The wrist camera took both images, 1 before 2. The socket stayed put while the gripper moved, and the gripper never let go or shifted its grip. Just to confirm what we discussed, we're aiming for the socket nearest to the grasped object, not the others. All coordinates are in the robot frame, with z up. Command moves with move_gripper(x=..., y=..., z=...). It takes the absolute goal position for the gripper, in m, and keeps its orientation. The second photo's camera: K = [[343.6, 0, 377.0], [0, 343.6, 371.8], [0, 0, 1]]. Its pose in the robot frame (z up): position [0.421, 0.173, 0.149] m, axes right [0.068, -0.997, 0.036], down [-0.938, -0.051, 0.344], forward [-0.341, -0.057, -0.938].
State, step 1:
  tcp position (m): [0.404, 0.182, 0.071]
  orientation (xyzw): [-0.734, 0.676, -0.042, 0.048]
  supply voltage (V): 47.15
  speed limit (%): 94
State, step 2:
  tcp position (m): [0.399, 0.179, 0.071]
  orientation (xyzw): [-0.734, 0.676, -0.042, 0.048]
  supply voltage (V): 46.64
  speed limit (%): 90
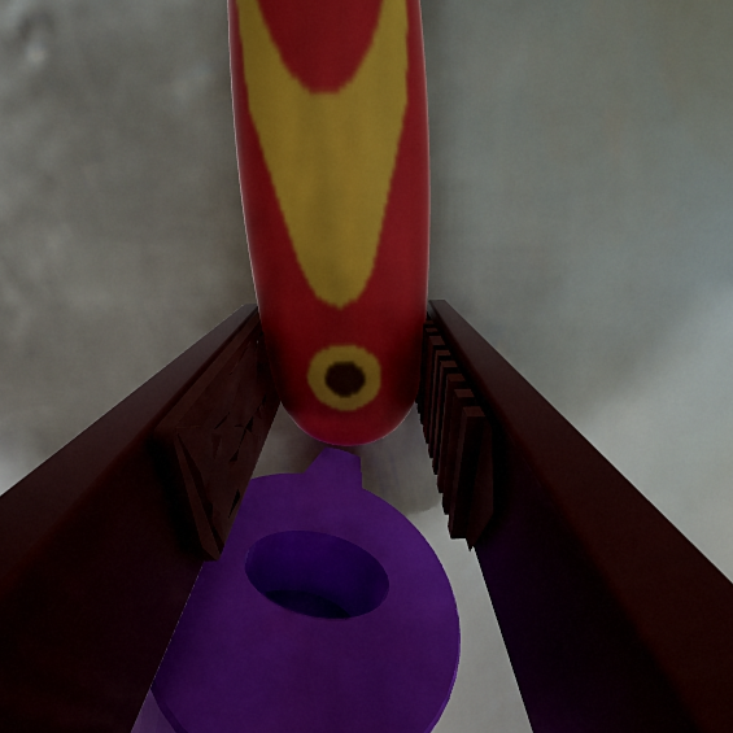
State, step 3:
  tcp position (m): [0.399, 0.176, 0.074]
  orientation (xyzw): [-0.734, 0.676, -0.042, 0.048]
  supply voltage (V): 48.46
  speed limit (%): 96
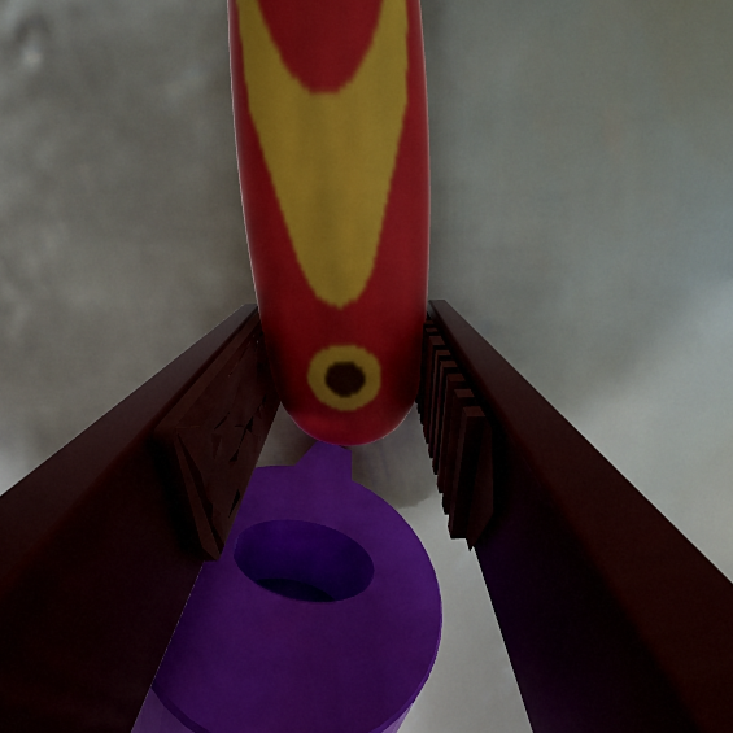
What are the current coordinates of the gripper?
[0.399, 0.176, 0.074]
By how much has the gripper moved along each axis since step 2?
[0.000, -0.003, 0.003]
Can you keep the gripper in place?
move_gripper(x=0.399, y=0.176, z=0.074)
